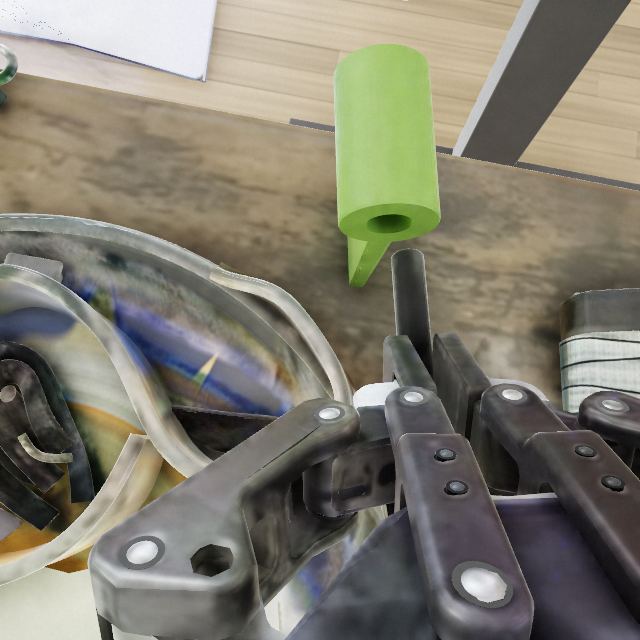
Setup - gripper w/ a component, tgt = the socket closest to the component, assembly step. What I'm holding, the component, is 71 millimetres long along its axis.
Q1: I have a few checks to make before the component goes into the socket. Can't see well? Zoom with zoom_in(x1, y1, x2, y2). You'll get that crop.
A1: zoom_in(310, 160, 520, 370)
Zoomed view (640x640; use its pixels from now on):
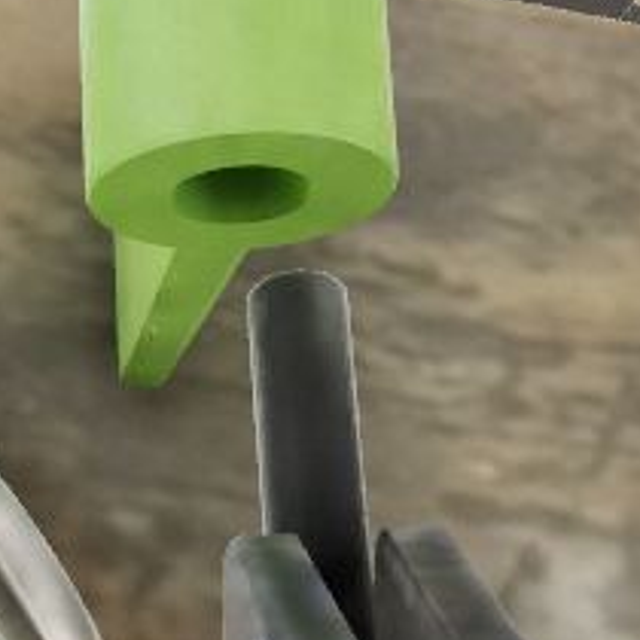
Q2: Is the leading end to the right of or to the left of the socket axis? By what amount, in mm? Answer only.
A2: right, 5 mm
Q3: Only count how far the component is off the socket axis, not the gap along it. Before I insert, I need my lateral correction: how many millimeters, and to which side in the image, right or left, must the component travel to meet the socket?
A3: 5 mm, left
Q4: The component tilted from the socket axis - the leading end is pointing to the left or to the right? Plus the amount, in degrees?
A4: left, 1.0°
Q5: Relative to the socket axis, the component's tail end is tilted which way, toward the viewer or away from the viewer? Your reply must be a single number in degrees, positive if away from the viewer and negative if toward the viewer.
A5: -1.6
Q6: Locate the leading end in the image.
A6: (295, 283)
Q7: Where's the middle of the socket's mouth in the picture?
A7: (240, 195)
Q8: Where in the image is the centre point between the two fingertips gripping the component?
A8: (336, 622)
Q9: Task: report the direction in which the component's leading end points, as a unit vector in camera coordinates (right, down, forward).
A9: [-0.04, -0.97, 0.26]
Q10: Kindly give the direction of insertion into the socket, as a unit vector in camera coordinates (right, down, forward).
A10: [-0.02, -0.97, 0.23]
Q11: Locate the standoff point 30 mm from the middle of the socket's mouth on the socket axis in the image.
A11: (256, 484)
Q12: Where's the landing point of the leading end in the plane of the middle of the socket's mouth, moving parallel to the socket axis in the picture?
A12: (290, 201)
